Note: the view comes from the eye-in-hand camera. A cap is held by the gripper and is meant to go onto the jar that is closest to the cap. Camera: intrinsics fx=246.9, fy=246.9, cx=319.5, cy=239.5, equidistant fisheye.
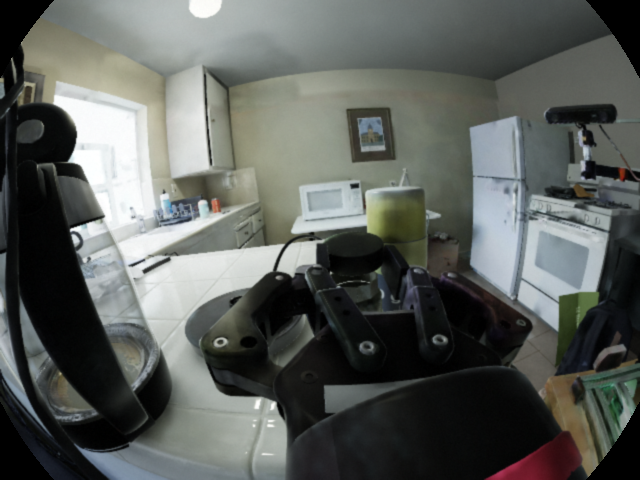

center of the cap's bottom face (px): (353, 260)
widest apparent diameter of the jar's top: 51 px
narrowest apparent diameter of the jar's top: 21 px
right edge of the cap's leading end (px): (383, 258)
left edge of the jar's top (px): (326, 278)
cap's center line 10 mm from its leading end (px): (352, 248)
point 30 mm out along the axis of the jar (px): (349, 237)
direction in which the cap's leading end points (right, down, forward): [0.11, 0.91, 0.40]
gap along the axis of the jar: 1.2 cm
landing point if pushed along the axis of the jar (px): (354, 275)
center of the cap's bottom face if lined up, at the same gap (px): (351, 261)
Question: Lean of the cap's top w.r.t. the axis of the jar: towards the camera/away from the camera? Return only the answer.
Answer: towards
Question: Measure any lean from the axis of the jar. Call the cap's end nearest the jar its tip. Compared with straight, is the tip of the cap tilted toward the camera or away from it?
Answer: The tip is tilted 8.9° away from the camera.
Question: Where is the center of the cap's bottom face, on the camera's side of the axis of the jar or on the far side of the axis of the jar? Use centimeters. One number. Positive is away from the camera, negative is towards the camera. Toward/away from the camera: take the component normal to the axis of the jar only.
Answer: +0.2
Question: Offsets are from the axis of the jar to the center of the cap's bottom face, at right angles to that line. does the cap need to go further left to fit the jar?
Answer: yes
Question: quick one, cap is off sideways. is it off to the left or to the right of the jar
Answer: to the right
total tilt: 9.0°
